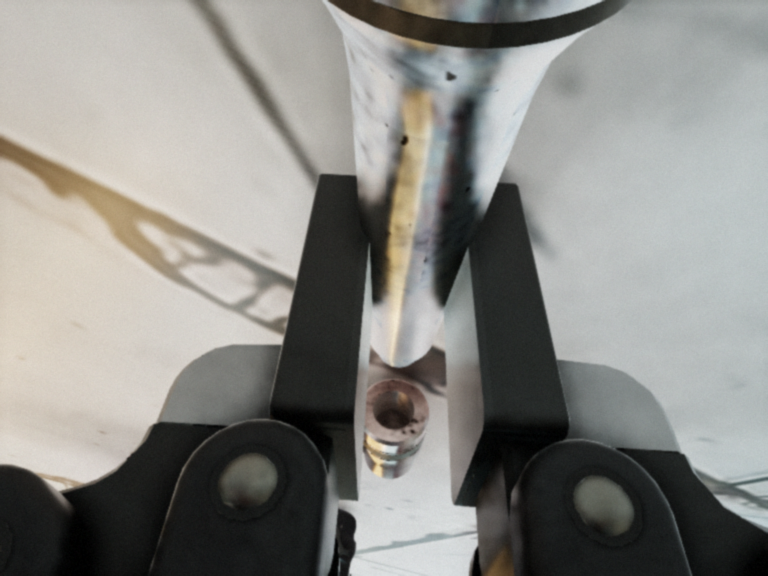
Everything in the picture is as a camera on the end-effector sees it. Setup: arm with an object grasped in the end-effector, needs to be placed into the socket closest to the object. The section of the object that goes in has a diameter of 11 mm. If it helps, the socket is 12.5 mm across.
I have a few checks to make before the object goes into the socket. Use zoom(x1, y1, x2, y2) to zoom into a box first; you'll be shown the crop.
zoom(300, 190, 600, 490)
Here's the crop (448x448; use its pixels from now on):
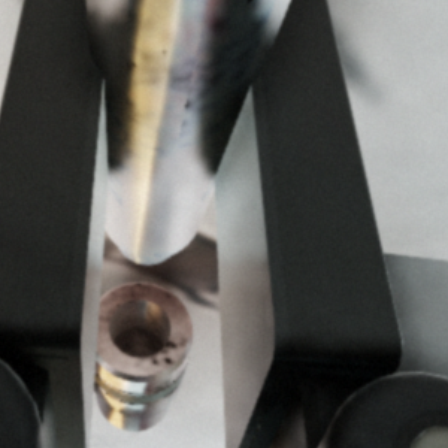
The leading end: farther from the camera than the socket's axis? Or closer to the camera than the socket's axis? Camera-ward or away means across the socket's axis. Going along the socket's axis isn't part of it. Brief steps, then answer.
Leading end at (147, 232), socket at (140, 328)
Gap along the axis ≈ 34.5 mm
Pushed straight in, it lands at (139, 321)
Its miss has a component of 6.9 px farther from the camera
Scale that way ≈ 4.58 px/mm
Offset = 6.9 / 4.58 = 1.5 mm
Final answer: Farther
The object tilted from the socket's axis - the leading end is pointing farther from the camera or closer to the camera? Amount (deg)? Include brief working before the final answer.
If it were straight, the object would be seen about 31° from end-on
It's seen about 15° from end-on
Its rear end leans 31 - 15 = 16° closer to the camera, so its leading end points farther from the camera
Final answer: Farther, 16°
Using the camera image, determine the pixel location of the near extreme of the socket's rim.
(137, 357)
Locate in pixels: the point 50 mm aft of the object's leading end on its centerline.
(166, 111)
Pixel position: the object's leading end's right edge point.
(180, 235)
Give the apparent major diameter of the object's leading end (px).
66 px
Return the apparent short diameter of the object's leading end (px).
63 px
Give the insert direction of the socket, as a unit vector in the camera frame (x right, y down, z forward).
[-0.02, 0.62, 0.79]
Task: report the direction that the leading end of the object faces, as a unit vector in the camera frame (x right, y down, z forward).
[-0.01, 0.36, 0.93]
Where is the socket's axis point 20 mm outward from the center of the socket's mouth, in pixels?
(144, 281)
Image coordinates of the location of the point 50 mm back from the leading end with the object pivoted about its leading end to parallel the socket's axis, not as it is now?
(167, 3)
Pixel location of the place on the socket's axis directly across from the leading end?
(147, 240)
